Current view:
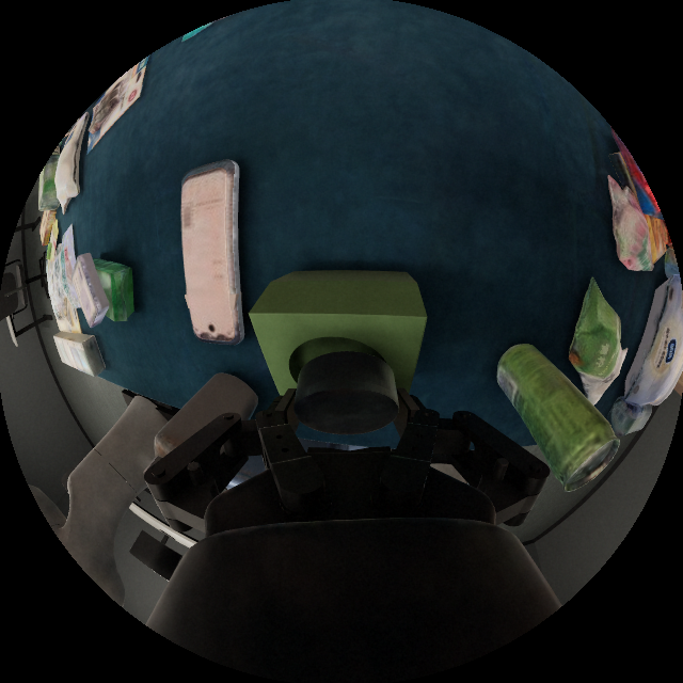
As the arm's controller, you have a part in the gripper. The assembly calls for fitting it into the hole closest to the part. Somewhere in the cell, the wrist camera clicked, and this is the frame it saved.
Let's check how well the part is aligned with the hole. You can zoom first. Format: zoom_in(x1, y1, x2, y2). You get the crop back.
zoom_in(230, 240, 450, 460)
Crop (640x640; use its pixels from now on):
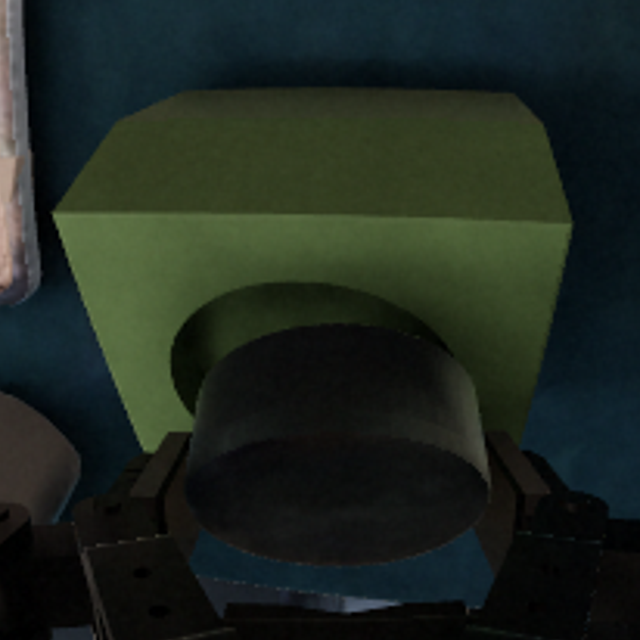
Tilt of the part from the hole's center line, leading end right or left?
Left
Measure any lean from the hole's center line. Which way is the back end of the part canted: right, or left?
It's canted right.
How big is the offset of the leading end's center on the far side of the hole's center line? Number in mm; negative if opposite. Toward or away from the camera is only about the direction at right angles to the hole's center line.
-1.3
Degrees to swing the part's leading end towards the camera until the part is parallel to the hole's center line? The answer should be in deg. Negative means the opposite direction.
-4
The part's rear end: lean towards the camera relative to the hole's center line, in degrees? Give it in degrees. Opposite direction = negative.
-4
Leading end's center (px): (337, 414)
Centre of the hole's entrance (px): (314, 393)
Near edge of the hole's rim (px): (327, 282)
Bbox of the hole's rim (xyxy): [170, 281, 462, 474]
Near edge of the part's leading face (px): (354, 322)
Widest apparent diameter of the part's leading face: 278 px
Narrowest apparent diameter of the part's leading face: 156 px
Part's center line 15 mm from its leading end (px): (338, 474)
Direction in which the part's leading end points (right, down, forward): [0.00, -0.72, 0.69]
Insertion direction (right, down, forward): [0.11, -0.67, 0.73]
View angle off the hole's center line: 51°
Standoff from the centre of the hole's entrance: 6.0 mm
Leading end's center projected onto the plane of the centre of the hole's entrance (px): (340, 393)
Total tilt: 7°
